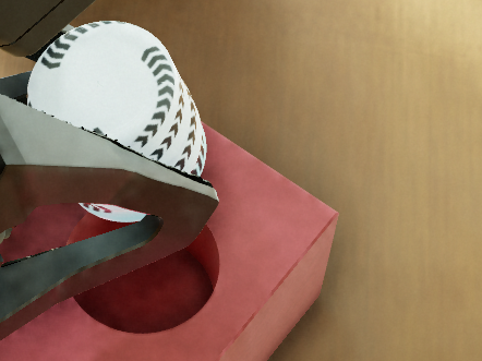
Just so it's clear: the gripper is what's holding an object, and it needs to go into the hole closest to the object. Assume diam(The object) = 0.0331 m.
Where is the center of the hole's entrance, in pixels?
(141, 262)
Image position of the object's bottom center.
(134, 156)
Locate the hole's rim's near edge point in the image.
(140, 333)
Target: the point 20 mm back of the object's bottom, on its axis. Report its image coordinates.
(114, 114)
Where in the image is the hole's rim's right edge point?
(219, 264)
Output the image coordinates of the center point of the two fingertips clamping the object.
(147, 143)
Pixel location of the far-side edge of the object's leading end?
(135, 91)
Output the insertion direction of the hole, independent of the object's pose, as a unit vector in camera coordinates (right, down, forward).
[-0.06, 0.48, 0.87]
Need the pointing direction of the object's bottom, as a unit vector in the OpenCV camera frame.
[0.17, 0.42, 0.89]
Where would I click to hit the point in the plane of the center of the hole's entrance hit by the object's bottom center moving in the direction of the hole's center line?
(134, 172)
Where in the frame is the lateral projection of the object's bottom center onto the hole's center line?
(142, 247)
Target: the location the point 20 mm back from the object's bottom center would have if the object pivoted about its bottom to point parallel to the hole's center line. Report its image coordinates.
(135, 109)
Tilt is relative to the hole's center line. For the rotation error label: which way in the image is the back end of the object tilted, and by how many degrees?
Left, 13°
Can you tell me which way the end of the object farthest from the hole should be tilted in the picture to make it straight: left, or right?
Right
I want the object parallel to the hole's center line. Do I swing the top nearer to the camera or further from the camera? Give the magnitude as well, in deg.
4° further
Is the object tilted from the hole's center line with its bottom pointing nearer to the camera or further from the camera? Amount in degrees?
4° further
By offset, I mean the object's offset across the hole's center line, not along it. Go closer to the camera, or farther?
Closer.
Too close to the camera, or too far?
Too far.
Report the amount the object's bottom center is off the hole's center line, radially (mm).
22.4
